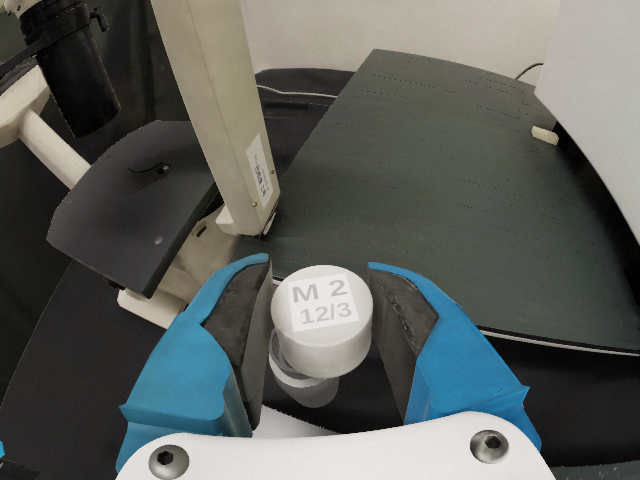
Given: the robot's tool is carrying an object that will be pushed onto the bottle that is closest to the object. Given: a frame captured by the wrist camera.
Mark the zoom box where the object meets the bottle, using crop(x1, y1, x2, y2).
crop(240, 250, 470, 480)
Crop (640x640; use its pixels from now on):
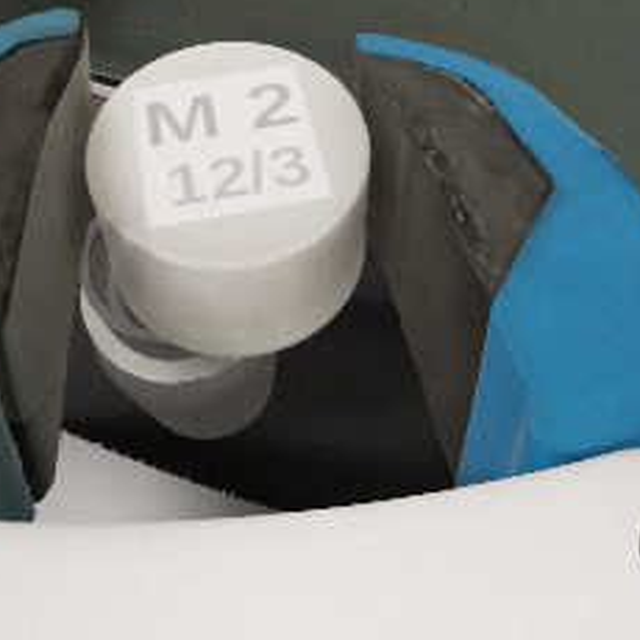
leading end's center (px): [237, 240]
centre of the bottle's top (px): [160, 259]
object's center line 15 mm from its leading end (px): [231, 189]
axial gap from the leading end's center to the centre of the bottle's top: 36.3 mm
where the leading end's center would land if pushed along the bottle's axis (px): [241, 295]
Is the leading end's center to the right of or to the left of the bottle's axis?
right
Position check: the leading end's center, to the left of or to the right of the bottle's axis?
right
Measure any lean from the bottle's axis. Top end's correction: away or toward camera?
toward
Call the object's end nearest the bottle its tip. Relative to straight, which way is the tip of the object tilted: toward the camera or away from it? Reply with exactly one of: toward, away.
toward
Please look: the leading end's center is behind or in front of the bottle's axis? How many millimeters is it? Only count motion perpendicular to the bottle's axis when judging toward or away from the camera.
11.5 mm in front
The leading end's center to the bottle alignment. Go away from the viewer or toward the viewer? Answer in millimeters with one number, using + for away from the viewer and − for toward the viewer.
11.5
